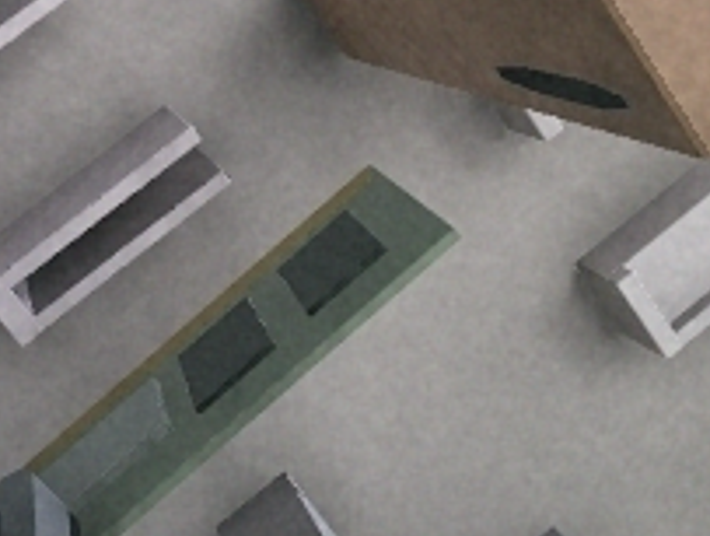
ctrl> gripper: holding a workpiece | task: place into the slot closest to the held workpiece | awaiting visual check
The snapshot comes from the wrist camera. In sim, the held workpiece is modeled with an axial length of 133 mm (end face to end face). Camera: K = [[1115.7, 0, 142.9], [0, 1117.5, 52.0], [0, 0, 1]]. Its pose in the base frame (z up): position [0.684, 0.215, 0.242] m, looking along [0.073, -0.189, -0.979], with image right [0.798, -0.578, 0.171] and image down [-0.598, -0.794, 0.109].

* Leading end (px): (411, 196)
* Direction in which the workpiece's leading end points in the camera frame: [0.75, -0.66, -0.01]
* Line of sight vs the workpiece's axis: 85 degrees
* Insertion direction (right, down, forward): [0.80, -0.60, 0.07]
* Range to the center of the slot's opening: 12.8 cm
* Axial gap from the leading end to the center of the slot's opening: 20 mm
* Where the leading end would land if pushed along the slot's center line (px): (563, 77)
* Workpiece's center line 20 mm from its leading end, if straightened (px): (258, 316)
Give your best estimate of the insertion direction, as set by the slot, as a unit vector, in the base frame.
[1.00, 0.00, 0.00]
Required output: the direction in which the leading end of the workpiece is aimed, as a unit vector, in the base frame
[0.99, 0.09, 0.07]
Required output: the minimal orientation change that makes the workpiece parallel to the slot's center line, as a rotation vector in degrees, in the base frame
[0, 4, -5]
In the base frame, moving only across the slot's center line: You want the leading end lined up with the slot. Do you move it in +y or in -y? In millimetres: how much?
-y, 2 mm
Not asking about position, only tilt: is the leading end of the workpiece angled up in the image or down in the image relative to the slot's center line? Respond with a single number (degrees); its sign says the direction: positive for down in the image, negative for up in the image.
-3
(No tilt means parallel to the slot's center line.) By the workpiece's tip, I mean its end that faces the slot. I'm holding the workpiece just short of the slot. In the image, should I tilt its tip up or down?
Down
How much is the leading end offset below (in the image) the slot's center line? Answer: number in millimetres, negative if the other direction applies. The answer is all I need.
0
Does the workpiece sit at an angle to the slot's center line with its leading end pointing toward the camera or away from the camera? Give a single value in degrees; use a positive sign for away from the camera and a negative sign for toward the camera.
-6
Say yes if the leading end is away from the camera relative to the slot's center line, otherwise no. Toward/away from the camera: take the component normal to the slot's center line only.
No
